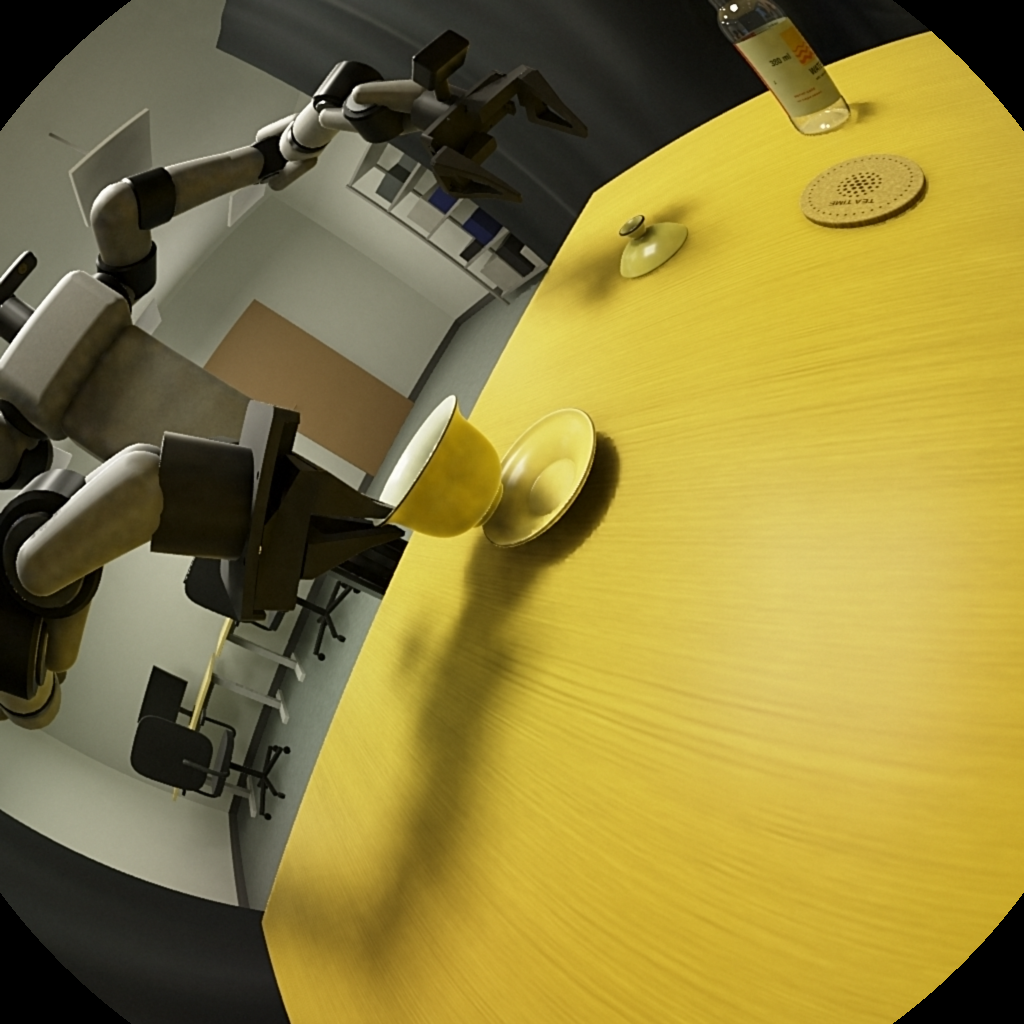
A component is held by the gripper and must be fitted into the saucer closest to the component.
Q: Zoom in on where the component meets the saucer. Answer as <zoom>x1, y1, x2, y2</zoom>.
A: <zoom>380, 340, 670, 630</zoom>
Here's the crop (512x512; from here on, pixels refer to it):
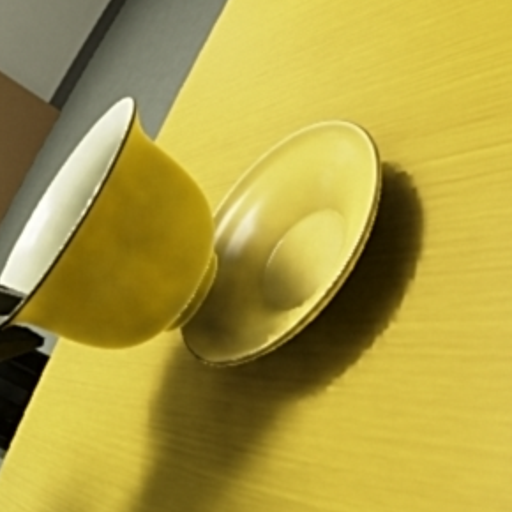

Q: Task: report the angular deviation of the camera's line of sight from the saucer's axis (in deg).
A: 61

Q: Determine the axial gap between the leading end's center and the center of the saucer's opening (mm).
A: 4.1

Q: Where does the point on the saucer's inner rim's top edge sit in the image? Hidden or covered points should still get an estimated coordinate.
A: (342,124)

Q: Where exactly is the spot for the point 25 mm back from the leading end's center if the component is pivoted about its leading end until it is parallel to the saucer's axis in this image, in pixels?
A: (133,257)

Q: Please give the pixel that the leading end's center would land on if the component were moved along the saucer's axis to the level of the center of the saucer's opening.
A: (198,296)

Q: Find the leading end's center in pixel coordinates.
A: (189,291)

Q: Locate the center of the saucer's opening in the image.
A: (268,235)

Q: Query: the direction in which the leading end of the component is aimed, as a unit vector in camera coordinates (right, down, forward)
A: [0.79, 0.47, 0.39]

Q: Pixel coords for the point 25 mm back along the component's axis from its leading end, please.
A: (131,256)

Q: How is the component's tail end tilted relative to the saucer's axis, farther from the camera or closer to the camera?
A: farther

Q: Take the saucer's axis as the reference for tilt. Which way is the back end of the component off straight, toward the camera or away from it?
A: Away from the camera, by 6°.

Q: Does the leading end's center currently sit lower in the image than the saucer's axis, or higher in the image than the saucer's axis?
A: lower

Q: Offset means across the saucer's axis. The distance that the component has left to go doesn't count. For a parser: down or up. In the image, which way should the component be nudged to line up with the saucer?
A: up

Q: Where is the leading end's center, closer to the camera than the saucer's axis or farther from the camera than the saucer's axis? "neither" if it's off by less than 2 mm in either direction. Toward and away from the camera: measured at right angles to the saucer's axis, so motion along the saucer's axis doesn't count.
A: farther

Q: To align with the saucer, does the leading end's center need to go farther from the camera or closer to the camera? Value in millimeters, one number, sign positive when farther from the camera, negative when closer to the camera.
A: -18.7
